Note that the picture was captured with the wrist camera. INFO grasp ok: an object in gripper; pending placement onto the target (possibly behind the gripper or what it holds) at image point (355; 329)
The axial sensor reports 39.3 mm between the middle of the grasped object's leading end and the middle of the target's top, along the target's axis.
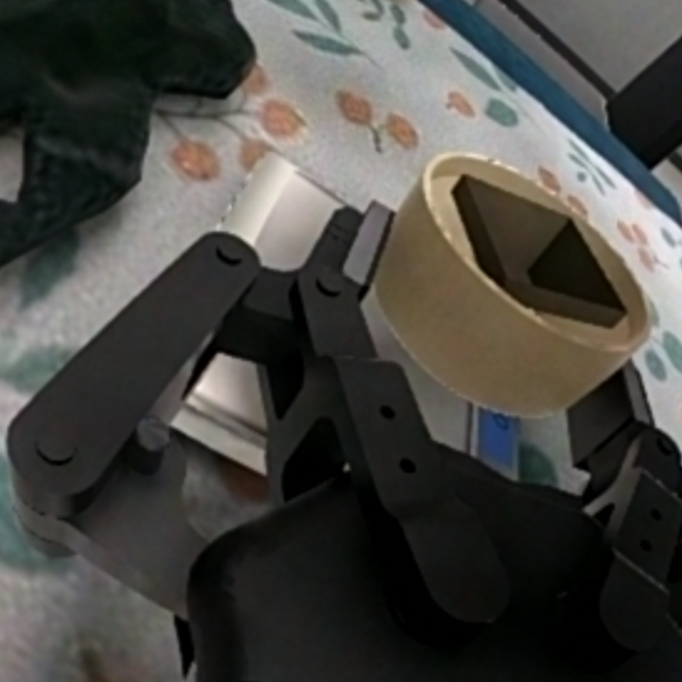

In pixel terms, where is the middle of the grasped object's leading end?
(481, 318)

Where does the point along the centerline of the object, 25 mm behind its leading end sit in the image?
(537, 251)

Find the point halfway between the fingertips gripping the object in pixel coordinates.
(486, 298)

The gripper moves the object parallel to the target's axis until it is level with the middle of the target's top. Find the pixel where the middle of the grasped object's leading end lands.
(397, 376)

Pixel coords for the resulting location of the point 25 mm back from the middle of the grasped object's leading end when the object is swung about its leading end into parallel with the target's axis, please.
(549, 268)

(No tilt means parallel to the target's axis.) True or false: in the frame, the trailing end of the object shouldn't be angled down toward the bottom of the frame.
False

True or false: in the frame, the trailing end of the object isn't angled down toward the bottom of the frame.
True

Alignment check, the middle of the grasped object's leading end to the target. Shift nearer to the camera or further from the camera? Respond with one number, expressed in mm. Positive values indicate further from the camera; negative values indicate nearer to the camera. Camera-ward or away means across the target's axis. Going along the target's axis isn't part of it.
-1.6

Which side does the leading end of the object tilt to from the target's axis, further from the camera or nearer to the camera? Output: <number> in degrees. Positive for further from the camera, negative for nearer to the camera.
-4

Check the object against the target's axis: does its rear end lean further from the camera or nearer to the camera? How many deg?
Further, 4°
